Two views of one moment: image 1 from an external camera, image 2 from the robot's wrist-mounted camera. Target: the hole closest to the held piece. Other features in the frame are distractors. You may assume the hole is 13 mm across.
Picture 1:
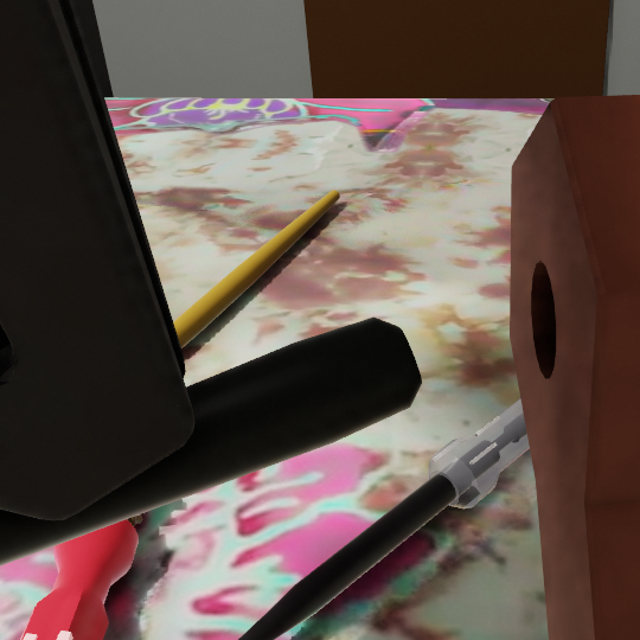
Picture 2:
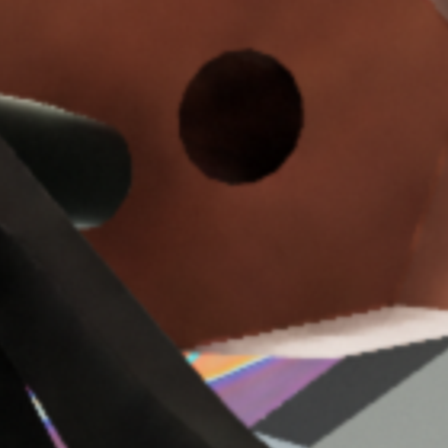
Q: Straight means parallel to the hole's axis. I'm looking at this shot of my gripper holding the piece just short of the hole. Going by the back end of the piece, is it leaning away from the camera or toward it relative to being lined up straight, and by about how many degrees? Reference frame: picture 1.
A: Toward the camera, 4°
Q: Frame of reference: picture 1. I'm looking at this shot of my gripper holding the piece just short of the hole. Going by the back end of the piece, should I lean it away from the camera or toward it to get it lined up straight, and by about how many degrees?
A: Away from the camera, 4°
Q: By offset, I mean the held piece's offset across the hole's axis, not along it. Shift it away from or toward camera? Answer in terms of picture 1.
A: Away
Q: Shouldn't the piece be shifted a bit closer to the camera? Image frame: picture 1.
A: No
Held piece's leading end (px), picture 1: (410, 355)
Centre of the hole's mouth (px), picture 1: (543, 320)
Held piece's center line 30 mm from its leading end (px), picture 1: (106, 473)
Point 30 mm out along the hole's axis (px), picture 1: (265, 339)
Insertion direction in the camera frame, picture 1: [0.99, -0.08, 0.15]
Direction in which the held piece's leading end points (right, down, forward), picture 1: [0.91, -0.37, 0.19]
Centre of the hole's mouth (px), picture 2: (239, 116)
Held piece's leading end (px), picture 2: (109, 178)
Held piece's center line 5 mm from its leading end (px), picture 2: (68, 170)
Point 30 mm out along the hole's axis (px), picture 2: (90, 70)
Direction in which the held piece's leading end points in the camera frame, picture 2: [0.68, 0.13, 0.72]
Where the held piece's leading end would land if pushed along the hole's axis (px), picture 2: (183, 193)
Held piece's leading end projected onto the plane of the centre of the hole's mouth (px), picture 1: (562, 344)
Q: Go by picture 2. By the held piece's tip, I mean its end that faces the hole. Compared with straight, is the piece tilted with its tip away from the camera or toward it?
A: It's tilted with its tip toward the camera.
